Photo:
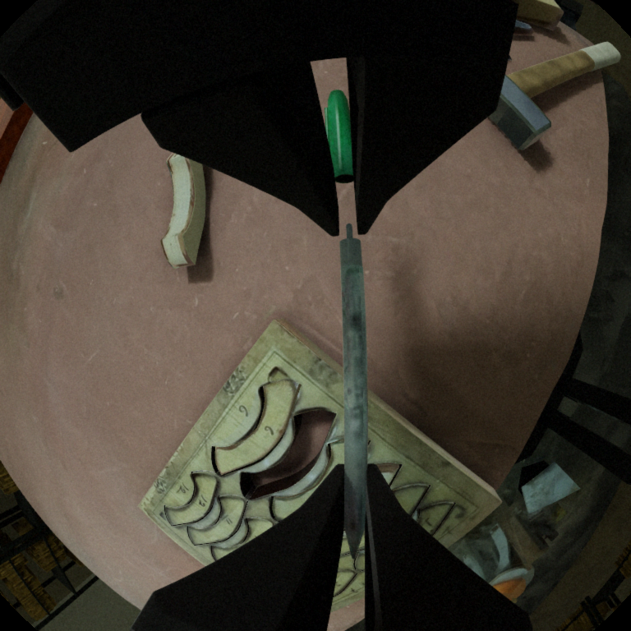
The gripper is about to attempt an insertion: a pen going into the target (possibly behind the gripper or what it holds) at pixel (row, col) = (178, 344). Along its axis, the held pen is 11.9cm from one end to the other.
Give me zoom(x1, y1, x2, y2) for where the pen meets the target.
zoom(240, 150, 460, 370)
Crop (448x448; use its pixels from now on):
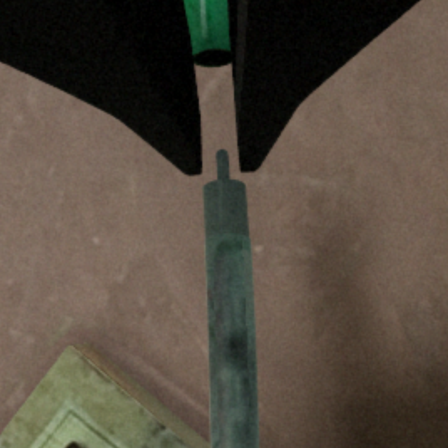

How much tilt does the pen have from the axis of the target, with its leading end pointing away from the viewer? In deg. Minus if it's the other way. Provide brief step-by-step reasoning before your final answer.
If it were straight, the pen would be seen about 73° from end-on
It's seen about 63° from end-on
Its rear end leans 73 - 63 = 10° toward the viewer, so its leading end points away from the viewer
So: +10

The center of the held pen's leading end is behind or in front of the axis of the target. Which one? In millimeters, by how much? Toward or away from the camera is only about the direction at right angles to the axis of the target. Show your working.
Leading end at [221, 149], target at [213, 58]
Gap along the axis ≈ 21.0 mm
Pushed straight in, it lands at [213, 40]
Its miss has a component of 17.6 px toward the viewer
Scale that way ≈ 2.33 px/mm
Offset = 17.6 / 2.33 = 7.6 mm
So: 7.6 mm in front

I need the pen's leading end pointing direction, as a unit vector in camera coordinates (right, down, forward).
[-0.02, -0.99, 0.16]

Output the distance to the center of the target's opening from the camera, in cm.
11.6 cm

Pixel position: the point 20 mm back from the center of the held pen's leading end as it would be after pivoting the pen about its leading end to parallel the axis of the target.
[228, 266]
